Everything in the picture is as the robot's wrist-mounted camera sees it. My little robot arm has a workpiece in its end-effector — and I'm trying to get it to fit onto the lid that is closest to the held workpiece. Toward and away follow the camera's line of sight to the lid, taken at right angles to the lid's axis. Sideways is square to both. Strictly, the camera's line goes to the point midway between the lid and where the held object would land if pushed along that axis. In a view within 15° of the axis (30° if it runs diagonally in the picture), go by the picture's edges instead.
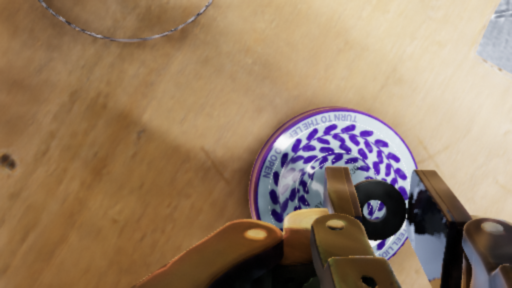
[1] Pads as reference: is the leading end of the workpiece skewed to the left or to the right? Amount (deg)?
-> Can't tell exactly from this view: somewhere between 7° left and 23° right. A closer look or another angle would help.
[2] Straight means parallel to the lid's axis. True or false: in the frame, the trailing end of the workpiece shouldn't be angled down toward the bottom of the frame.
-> True
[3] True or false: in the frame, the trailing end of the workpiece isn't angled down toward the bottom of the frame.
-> False
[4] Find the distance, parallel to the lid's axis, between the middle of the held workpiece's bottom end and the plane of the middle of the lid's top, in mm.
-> 34.5 mm
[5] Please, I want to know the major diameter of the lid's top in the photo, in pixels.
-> 135
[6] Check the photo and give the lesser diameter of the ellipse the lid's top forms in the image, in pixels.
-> 128
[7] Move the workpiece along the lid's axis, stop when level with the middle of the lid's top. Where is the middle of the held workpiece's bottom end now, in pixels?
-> [340, 193]
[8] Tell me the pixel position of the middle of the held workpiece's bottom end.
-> [373, 208]
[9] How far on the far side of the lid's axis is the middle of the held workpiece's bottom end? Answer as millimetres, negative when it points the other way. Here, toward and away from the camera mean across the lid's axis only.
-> 0.6
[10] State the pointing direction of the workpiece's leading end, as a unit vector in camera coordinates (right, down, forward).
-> [0.05, -0.17, 0.98]
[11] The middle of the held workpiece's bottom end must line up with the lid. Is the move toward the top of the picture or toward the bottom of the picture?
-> Down
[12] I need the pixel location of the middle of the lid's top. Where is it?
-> [338, 194]
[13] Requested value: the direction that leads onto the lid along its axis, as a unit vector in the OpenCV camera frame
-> [-0.15, -0.06, 0.99]
